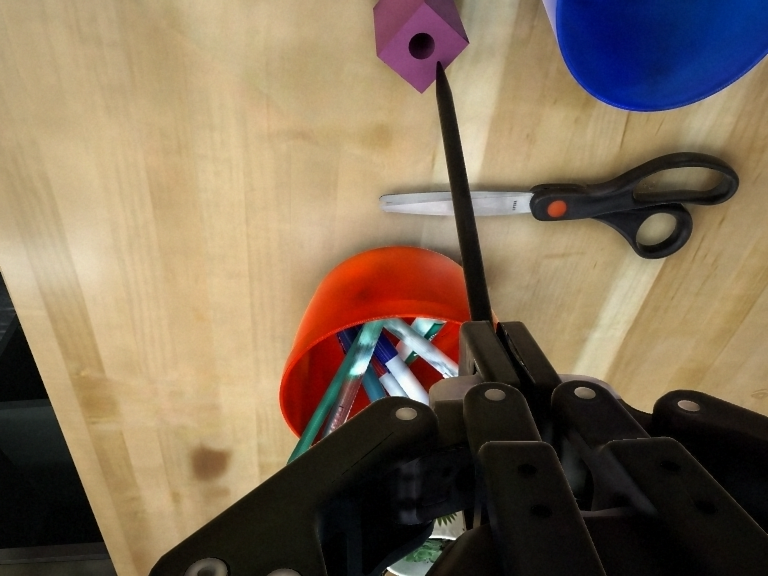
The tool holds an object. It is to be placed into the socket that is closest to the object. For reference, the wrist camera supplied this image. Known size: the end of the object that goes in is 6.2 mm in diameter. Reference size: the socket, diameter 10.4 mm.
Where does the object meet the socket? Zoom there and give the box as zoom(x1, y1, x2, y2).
zoom(390, 10, 490, 110)
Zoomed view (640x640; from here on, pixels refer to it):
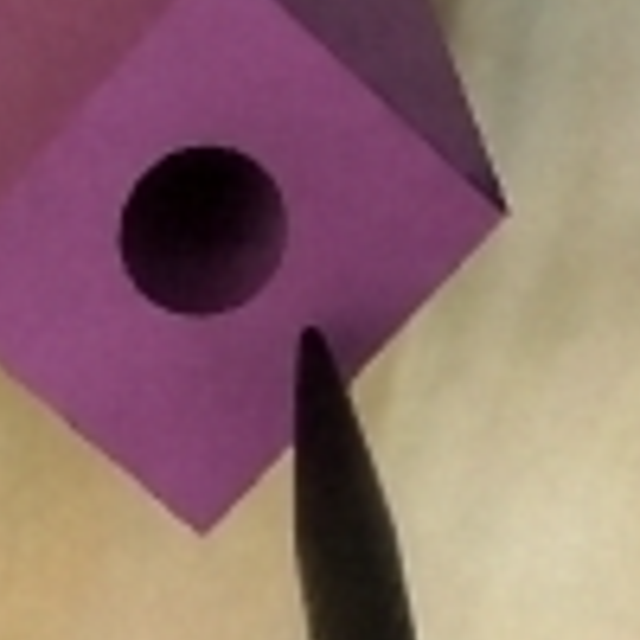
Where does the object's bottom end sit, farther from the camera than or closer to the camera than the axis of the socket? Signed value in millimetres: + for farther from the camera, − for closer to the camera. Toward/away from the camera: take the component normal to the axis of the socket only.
8.1
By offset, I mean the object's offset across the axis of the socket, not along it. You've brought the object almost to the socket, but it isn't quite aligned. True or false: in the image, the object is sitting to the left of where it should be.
False
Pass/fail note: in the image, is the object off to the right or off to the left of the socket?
Off to the right
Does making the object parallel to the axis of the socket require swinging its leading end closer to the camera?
no
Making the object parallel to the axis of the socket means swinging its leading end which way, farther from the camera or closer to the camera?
farther
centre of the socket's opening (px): [203, 232]
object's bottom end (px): [311, 337]
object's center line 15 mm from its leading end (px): [335, 483]
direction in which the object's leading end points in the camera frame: [-0.05, -0.80, 0.60]
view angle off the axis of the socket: 21 degrees
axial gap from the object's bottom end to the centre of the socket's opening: 0.5 mm
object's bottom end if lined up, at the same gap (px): [204, 235]
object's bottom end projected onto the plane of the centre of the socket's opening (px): [310, 334]
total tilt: 11 degrees
